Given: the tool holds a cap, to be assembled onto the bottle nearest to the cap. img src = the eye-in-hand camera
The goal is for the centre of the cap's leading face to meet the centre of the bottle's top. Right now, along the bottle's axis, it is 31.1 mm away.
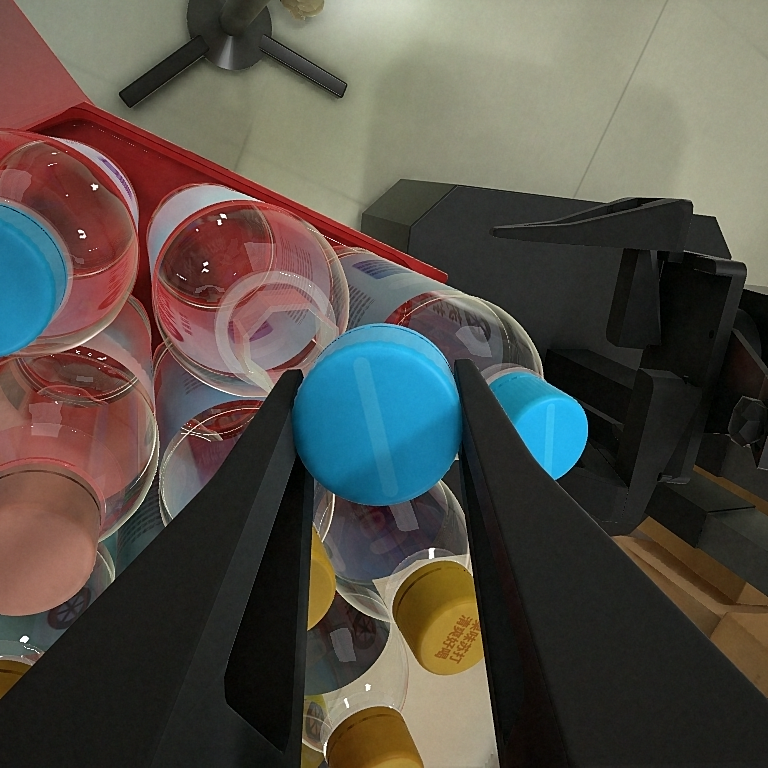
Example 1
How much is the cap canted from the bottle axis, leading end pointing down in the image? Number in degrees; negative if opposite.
+7
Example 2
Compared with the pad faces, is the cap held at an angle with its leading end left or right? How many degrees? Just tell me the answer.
0°
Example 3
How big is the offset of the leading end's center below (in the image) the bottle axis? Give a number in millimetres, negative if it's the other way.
+1.6
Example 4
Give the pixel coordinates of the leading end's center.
(381, 398)
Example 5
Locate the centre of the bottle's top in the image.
(293, 351)
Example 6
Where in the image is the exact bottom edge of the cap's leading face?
(381, 468)
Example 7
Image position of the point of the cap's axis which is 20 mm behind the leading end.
(376, 428)
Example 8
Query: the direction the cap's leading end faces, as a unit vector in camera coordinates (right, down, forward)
[0.04, -0.23, 0.97]
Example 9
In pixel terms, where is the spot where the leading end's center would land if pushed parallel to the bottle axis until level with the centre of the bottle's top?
(337, 353)
